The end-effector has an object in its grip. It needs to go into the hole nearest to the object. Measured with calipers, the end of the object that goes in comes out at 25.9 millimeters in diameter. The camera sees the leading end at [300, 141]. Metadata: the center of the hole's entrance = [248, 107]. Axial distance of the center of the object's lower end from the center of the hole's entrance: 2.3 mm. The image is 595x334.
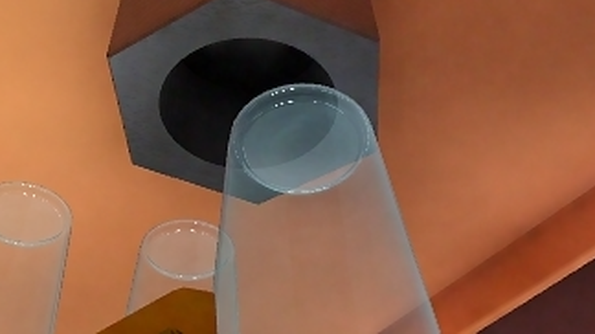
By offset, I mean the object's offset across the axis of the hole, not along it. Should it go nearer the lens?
Yes
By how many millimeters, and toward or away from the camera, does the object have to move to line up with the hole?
5.6 mm toward the camera.
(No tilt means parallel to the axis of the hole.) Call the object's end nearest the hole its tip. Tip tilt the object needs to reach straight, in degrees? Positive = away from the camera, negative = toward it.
-5°
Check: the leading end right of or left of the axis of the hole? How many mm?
right, 8.4 mm
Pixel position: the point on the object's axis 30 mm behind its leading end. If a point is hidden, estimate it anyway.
[318, 305]
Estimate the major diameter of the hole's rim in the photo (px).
179 px
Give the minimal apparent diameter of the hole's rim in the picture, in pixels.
130 px
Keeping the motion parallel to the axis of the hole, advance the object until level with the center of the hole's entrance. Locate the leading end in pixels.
[300, 130]
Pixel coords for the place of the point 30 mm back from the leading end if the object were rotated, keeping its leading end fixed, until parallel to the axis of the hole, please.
[315, 319]
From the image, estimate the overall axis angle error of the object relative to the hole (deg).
5°
